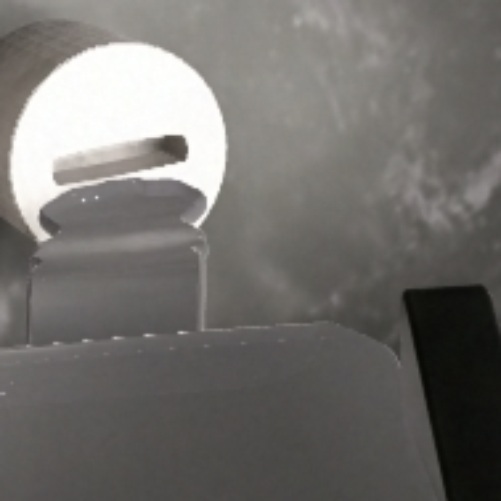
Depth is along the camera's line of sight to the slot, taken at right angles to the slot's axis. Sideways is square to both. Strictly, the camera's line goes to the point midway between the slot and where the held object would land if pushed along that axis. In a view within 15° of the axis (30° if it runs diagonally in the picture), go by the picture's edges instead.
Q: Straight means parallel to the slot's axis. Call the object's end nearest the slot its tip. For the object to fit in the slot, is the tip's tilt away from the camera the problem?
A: Yes
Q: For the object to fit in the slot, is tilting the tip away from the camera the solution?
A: No
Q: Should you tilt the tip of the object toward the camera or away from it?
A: toward
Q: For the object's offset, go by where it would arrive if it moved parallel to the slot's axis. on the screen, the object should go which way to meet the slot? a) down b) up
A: b
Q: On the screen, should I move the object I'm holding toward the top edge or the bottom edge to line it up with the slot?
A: top
